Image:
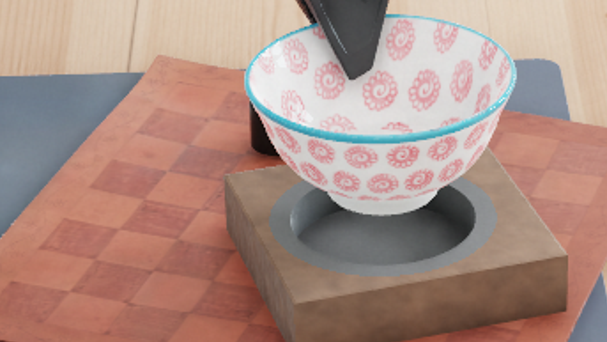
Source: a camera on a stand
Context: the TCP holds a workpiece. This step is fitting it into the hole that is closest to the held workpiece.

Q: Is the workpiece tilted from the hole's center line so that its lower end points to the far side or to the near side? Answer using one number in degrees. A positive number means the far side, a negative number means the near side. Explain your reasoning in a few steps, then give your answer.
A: If it were straight, the workpiece would be seen about 61° from end-on
It's seen about 61° from end-on
Its top leans 61 - 61 = 0°
Final answer: 0
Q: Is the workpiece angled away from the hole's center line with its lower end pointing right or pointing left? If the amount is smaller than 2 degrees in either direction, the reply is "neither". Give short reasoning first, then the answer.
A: Lower end at [383, 188]
50 mm back along its center line: [380, 89]
If it were straight, that would be at [381, 89]
The difference has a component of 0.9 px left
At about 2.26 px/mm, that's 0.9 / 2.26 = 0.4 mm
Its top leans asin(0.4 / 50) = 0° that way
Final answer: neither
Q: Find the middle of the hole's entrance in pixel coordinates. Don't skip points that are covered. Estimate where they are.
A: [383, 217]
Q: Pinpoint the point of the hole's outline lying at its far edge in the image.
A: [382, 172]
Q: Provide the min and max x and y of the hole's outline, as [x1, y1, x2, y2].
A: [290, 172, 475, 265]
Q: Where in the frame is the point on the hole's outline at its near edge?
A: [383, 265]
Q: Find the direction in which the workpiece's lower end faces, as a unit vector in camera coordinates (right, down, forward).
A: [0.03, 0.87, 0.50]
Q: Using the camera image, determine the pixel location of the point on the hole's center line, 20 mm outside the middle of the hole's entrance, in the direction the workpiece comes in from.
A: [382, 179]
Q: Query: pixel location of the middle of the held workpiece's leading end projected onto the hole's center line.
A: [382, 186]
